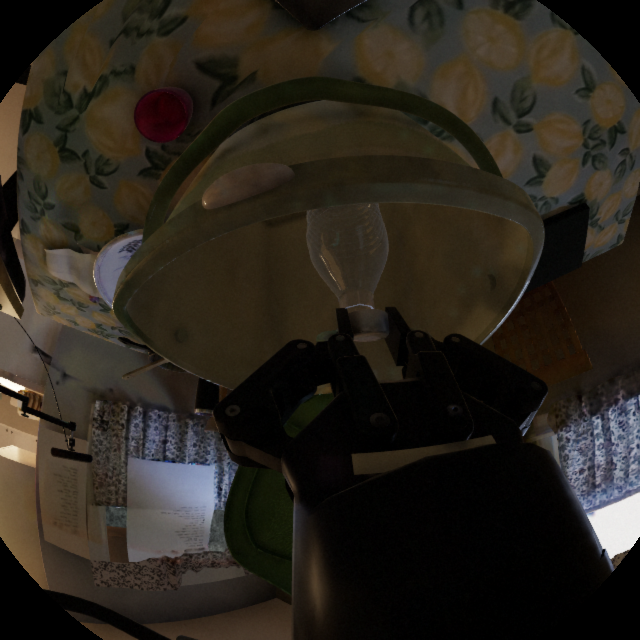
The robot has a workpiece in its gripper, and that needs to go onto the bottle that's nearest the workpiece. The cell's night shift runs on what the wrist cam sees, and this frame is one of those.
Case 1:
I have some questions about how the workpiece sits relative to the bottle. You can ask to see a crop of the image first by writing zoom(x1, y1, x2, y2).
zoom(300, 260, 400, 360)
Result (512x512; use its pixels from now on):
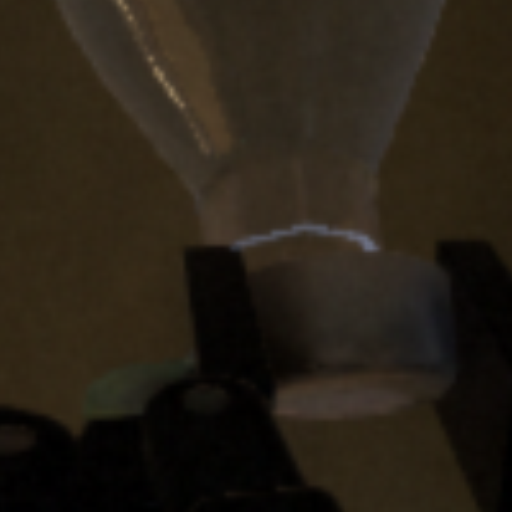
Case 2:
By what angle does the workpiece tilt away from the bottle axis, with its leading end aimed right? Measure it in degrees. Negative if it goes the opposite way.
3
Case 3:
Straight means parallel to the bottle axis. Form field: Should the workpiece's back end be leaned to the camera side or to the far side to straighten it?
The back end should be leaned 10° to the camera side.
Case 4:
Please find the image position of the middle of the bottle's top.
(296, 271)
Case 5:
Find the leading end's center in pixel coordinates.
(339, 285)
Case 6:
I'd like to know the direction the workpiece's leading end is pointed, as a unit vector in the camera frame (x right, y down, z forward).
[-0.02, -0.95, 0.30]
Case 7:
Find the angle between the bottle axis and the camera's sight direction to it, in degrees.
61°
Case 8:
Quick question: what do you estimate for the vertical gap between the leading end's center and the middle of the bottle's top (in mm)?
3.6 mm
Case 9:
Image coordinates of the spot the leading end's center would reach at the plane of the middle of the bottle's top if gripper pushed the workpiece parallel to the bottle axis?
(336, 260)
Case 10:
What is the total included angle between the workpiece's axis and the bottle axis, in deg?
10°
